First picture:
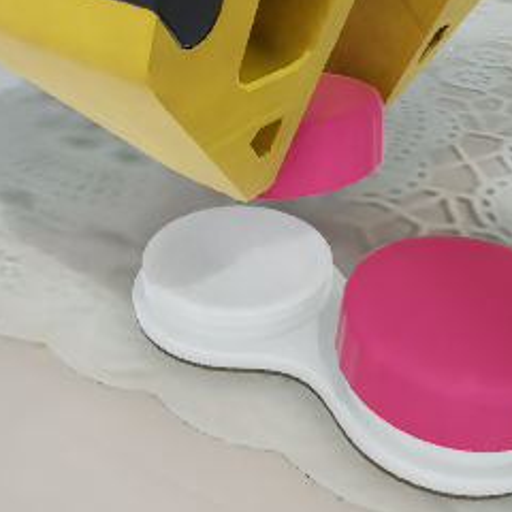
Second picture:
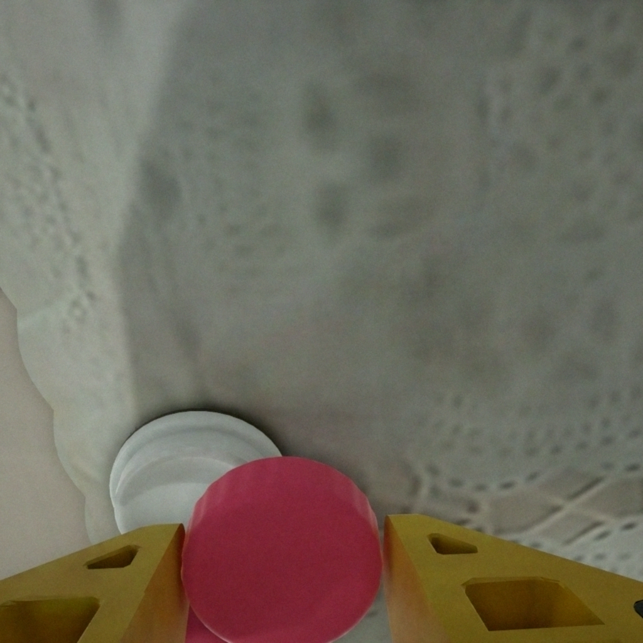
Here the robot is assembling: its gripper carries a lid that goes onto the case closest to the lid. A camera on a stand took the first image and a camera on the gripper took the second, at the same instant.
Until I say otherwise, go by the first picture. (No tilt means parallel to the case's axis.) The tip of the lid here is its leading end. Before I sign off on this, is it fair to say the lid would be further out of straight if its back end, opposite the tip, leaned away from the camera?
Yes

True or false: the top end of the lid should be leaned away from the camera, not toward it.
False

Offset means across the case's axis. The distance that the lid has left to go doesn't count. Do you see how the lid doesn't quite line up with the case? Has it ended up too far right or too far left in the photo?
It's ended up too far right.

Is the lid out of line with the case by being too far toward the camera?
No

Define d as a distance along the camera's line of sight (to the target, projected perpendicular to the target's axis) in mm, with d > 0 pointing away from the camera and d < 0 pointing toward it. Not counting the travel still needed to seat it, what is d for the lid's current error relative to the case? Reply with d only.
12.4

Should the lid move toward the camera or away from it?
toward

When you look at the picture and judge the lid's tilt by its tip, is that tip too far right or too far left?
The tip is too far right.

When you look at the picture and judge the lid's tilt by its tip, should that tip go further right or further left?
The tip should go further left.

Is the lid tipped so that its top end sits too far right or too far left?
left
